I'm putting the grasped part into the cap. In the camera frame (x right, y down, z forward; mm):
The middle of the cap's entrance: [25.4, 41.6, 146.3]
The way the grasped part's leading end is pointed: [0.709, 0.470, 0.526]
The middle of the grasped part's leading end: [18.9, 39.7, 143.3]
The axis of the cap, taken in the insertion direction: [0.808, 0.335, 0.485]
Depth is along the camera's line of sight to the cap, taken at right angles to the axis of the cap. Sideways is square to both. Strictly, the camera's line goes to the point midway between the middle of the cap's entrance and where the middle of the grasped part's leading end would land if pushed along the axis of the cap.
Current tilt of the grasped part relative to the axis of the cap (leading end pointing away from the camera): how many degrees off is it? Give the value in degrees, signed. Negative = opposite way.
5
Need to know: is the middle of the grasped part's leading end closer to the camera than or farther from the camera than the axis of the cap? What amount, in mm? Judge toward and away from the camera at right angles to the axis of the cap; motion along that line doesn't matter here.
0.8 mm farther
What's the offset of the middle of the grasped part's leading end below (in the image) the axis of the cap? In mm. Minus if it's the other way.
0.5
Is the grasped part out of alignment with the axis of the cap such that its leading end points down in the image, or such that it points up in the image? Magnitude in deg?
8° down
